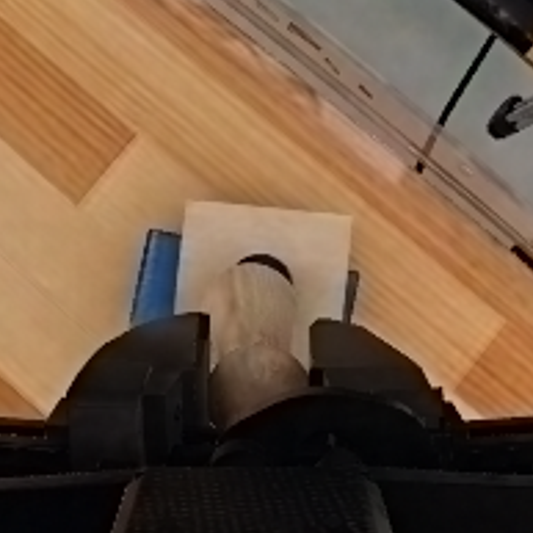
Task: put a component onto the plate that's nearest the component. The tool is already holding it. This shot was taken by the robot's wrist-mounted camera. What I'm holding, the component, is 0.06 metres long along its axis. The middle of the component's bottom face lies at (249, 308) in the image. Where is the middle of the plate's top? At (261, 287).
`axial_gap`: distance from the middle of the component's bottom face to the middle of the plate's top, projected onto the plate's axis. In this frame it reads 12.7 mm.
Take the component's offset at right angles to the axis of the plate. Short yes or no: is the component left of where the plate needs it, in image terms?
Yes

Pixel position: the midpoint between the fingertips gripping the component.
(259, 363)

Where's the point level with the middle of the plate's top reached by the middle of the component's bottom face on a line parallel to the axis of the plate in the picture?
(248, 304)

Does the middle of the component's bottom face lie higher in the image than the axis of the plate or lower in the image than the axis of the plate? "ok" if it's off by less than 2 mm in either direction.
lower

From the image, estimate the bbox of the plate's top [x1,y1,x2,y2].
[168, 197, 354, 375]

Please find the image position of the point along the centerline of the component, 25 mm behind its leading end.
(253, 346)

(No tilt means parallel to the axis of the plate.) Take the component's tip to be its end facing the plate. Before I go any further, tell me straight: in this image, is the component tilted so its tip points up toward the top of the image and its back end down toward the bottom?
Yes

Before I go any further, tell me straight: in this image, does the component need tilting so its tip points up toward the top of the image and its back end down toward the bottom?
No

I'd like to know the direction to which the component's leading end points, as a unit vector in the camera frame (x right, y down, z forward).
[-0.07, -0.16, 0.99]

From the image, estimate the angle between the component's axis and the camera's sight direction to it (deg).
19.3

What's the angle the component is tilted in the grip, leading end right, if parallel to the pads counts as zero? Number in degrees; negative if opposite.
-3.0
